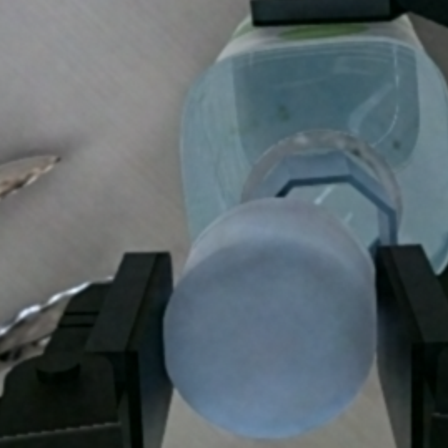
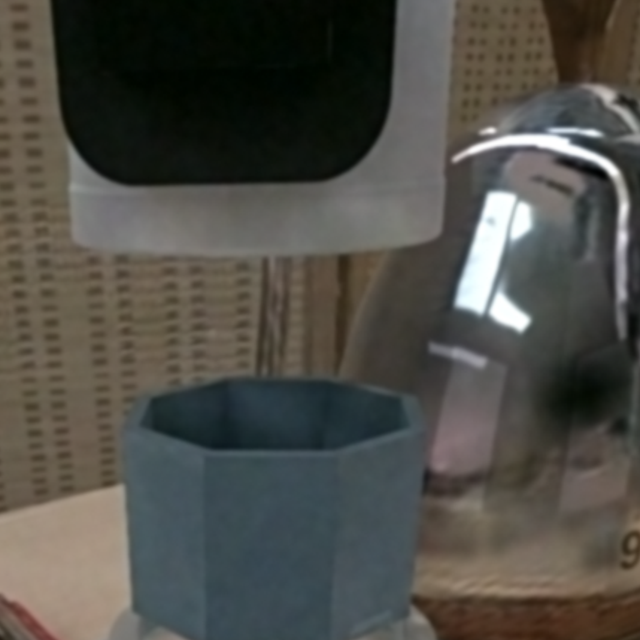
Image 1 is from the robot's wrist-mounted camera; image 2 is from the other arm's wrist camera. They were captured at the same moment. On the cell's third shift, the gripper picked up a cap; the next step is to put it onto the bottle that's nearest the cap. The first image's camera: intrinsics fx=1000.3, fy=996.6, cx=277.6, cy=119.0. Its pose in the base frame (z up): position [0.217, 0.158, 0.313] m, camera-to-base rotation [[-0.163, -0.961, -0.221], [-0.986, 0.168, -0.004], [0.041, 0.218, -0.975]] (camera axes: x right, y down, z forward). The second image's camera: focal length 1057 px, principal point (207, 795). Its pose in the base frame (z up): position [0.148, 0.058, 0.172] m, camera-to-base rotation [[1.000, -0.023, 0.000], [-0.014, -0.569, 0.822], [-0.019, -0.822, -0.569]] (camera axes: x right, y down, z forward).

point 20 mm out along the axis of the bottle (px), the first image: (337, 290)

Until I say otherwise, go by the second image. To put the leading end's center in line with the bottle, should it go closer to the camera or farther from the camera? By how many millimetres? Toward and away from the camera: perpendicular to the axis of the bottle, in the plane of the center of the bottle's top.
closer, 9.1 mm

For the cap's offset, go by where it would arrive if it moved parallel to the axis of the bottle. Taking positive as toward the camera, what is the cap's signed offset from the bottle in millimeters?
-9.1 mm
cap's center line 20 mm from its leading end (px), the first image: (280, 343)

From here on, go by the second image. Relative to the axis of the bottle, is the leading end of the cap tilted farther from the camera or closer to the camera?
closer
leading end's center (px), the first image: (278, 289)
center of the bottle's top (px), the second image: (274, 411)
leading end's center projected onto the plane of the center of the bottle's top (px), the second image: (254, 385)

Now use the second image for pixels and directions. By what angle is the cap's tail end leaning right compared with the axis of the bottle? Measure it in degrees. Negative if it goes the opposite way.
-0.1
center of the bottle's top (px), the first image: (325, 246)
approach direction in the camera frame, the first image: [-0.04, -0.22, 0.98]
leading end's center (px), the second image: (255, 235)
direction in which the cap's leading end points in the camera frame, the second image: [0.02, 0.84, 0.55]
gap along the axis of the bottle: 12.6 mm
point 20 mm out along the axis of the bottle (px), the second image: (279, 144)
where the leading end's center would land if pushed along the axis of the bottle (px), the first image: (275, 262)

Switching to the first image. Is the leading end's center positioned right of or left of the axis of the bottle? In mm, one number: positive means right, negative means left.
-9.2

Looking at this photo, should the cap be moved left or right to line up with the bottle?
It should be moved right.
